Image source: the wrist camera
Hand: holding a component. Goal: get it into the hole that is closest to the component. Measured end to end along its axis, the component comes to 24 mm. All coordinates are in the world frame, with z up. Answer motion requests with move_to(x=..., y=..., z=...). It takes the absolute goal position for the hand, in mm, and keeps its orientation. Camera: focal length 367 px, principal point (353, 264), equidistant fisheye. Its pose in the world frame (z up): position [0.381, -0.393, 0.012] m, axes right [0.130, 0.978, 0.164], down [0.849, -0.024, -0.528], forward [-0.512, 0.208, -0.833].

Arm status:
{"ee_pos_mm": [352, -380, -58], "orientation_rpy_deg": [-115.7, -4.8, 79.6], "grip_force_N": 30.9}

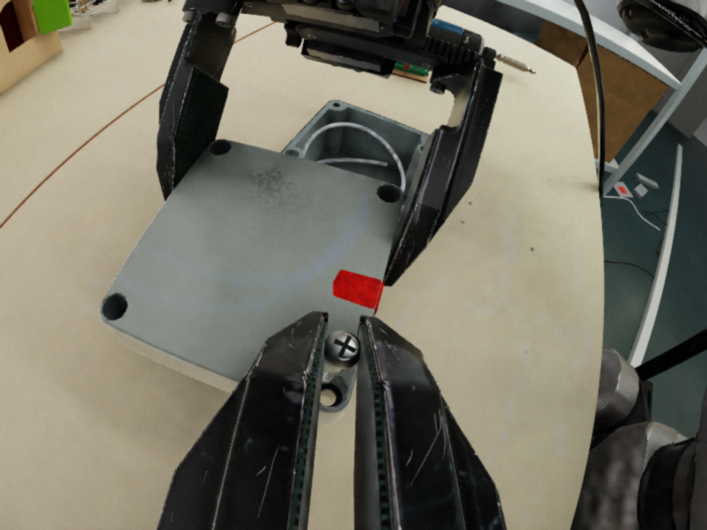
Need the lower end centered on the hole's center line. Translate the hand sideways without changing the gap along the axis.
move_to(x=355, y=-379, z=-58)

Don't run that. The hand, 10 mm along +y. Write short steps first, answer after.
Now at [352, -380, -58]
Move by [0, 10, 0]
x: 352 + 0 = 352
y: -380 + 10 = -370
z: -58 + 0 = -58
=> move_to(x=352, y=-370, z=-58)
